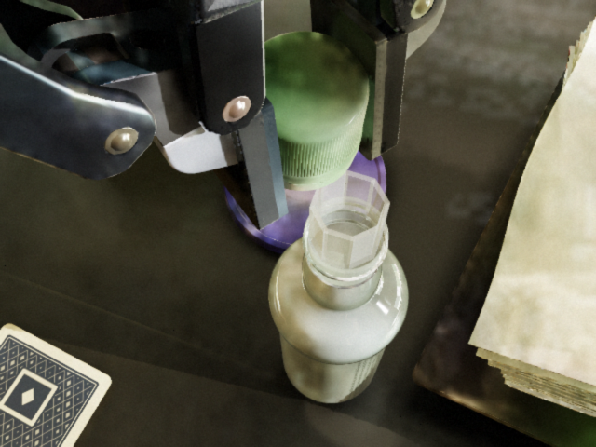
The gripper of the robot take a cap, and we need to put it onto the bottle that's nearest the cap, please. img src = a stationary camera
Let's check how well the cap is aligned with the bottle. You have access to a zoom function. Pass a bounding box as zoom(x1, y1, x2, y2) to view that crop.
zoom(140, 0, 450, 310)
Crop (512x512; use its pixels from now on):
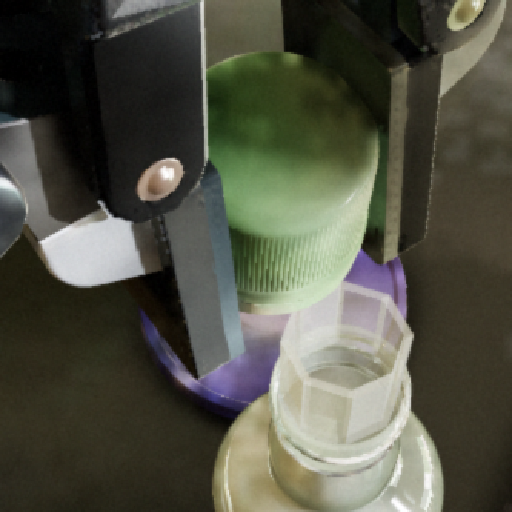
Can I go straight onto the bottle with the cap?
No. Tilt the cap's rear end 2.3 degrees left and 3.7 degrees away from the camera, pivoting on its leading end. Shift the cap 13 mm right. Then push it straight on.
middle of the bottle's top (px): [346, 338]
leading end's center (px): [266, 231]
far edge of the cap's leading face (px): [272, 152]
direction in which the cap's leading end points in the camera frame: [-0.02, 0.37, 0.93]
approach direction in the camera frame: [0.01, 0.43, 0.90]
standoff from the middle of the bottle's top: 27 mm
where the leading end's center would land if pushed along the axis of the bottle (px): [267, 326]
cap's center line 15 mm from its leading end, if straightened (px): [265, 164]
